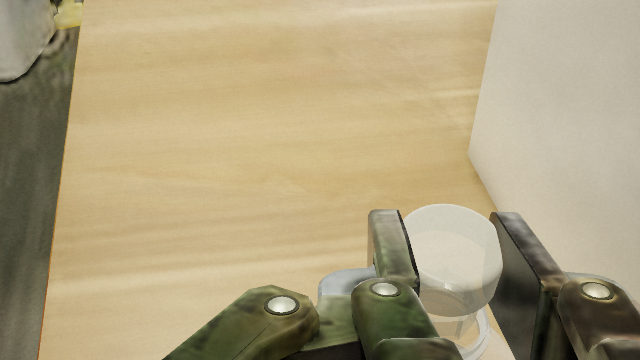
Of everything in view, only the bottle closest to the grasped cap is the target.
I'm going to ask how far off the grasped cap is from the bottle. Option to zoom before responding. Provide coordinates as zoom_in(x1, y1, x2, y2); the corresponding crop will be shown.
zoom_in(350, 140, 570, 360)
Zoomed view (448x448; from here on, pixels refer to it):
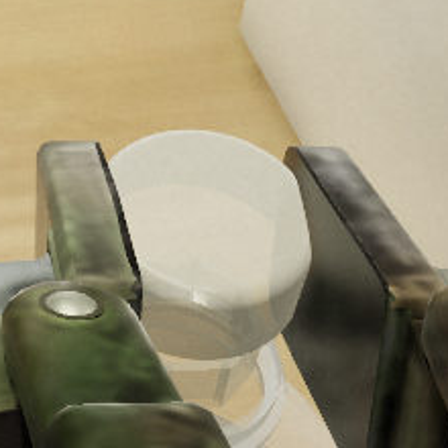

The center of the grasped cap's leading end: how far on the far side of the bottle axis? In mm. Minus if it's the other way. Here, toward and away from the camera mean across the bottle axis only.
-5.7

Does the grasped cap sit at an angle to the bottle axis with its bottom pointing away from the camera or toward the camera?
away

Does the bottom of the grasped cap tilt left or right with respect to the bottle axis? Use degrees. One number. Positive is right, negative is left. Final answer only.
-1
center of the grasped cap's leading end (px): [190, 268]
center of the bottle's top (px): [184, 309]
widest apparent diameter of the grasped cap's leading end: 221 px
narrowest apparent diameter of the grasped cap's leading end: 170 px
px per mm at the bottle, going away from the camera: 6.0
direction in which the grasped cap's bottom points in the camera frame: [-0.02, 0.70, 0.72]
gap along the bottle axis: 13.9 mm
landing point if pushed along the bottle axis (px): [175, 343]
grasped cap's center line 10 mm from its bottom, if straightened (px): [202, 208]
